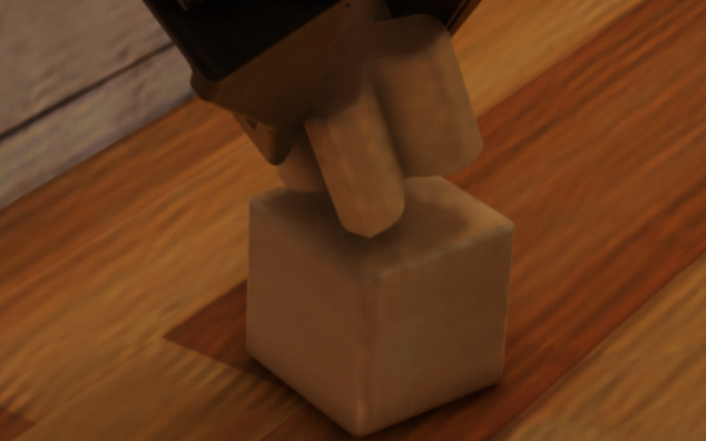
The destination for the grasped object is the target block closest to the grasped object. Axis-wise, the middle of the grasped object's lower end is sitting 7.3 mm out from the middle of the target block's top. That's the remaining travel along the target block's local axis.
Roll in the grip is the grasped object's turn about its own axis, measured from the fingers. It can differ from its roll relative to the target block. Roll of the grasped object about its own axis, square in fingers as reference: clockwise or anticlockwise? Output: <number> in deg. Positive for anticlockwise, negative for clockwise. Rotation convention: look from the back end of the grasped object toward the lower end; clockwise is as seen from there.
+3
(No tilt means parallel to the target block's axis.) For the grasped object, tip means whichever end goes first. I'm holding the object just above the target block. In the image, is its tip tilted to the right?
Yes
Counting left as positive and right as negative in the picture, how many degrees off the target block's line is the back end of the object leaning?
17°
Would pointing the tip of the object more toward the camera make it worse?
No
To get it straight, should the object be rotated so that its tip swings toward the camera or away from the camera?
Toward the camera
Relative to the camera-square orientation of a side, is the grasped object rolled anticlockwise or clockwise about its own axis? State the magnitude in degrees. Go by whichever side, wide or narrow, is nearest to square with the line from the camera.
27° anticlockwise
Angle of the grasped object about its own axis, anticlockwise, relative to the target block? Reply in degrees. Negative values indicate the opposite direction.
0
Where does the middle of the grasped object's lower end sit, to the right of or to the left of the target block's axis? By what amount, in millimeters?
0 mm
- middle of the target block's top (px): (381, 206)
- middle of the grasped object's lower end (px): (381, 164)
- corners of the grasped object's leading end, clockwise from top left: (269, 179), (393, 86), (497, 148), (369, 247)
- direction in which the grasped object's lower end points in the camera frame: [0.32, 0.69, 0.65]
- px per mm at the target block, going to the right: 6.5
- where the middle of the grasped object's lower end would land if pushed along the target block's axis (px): (379, 205)
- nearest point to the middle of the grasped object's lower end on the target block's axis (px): (383, 164)
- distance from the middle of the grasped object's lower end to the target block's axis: 0 mm
